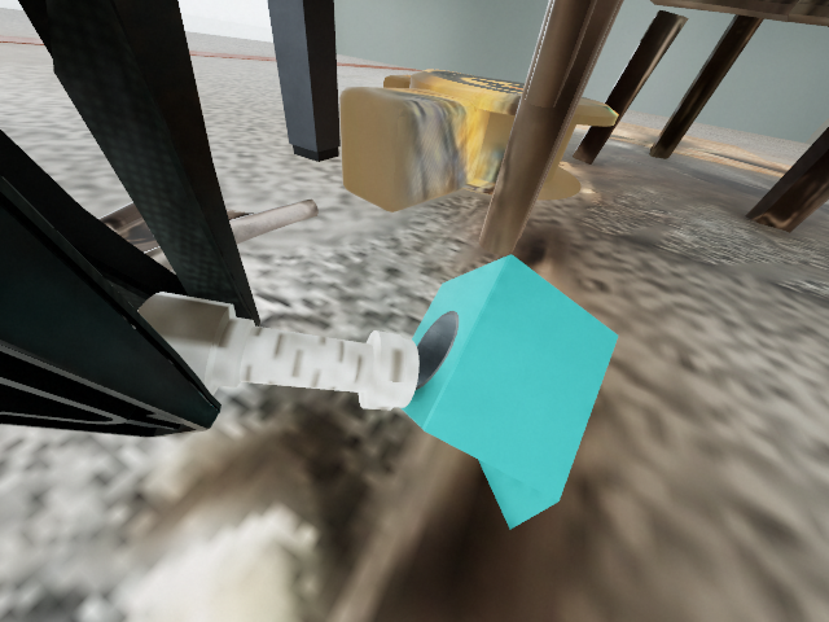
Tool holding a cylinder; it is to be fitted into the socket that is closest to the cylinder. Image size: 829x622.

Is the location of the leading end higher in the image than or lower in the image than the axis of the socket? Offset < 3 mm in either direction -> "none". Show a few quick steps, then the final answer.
Leading end at (406, 372), socket at (430, 348)
Gap along the axis ≈ 5.0 mm
Pushed straight in, it lands at (422, 381)
Its miss has a component of 32.4 px toward the bottom of the picture
Scale that way ≈ 3.69 px/mm
Offset = 32.4 / 3.69 = 8.8 mm
Answer: Lower
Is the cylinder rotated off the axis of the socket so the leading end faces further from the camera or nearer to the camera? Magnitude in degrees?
Further, 7°
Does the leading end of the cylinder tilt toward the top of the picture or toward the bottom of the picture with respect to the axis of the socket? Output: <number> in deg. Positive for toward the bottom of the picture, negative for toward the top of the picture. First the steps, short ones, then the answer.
Leading end at (406, 372)
30 mm back along its center line: (279, 357)
If it were straight, that would be at (299, 311)
The difference has a component of 47.4 px toward the bottom of the picture
At about 4.61 px/mm, that's 47.4 / 4.61 = 10.3 mm
Its rear end leans asin(10.3 / 30) = 20° that way, so its leading end points toward the top of the picture
Answer: -20
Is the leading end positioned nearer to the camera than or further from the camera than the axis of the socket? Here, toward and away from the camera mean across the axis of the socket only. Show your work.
Leading end at (406, 372), socket at (430, 348)
Gap along the axis ≈ 5.0 mm
Pushed straight in, it lands at (422, 381)
Its miss has a component of 9.0 px nearer to the camera
Scale that way ≈ 1.3 px/mm
Offset = 9.0 / 1.3 = 6.9 mm
Answer: Nearer
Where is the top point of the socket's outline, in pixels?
(450, 314)
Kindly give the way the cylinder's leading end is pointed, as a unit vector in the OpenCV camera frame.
[0.91, 0.19, 0.37]
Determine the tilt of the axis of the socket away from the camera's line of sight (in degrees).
70°
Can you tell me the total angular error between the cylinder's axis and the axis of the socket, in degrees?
21°
